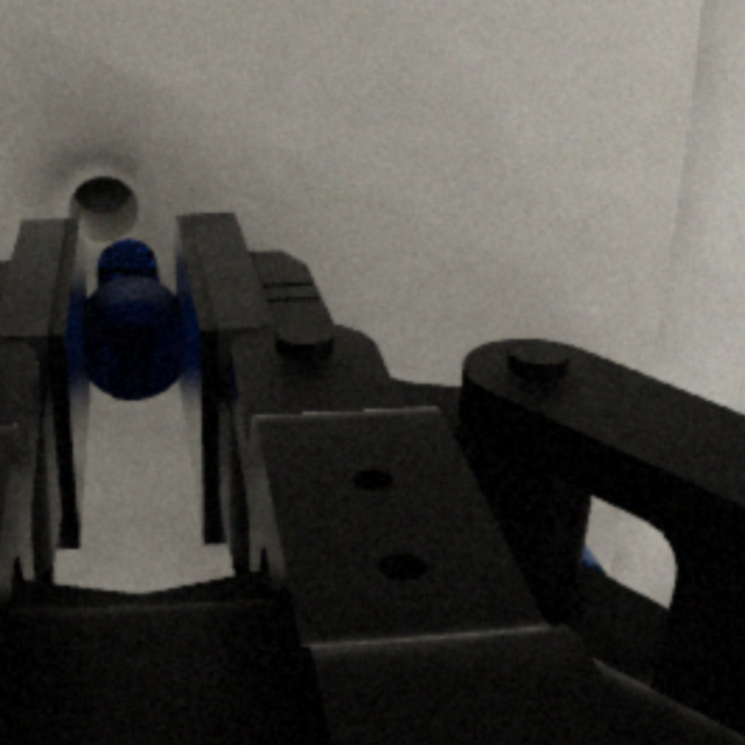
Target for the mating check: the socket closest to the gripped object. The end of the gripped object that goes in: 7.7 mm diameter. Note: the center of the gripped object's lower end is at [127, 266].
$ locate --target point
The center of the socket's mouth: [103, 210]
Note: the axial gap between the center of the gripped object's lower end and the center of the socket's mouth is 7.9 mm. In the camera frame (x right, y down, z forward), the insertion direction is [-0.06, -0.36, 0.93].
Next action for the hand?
Shift the gripped object 0.26 cm left and 0.53 cm toward the camera. Then guide it straight in.
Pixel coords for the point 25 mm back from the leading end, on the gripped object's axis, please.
[134, 346]
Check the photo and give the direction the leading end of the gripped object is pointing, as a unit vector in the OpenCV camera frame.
[-0.05, -0.37, 0.93]
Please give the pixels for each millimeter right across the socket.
7.5
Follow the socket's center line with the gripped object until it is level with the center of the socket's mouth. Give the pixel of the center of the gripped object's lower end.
[125, 246]
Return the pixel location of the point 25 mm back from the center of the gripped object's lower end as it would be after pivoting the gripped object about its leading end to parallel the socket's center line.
[134, 344]
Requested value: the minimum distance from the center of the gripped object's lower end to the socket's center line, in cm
0.59 cm
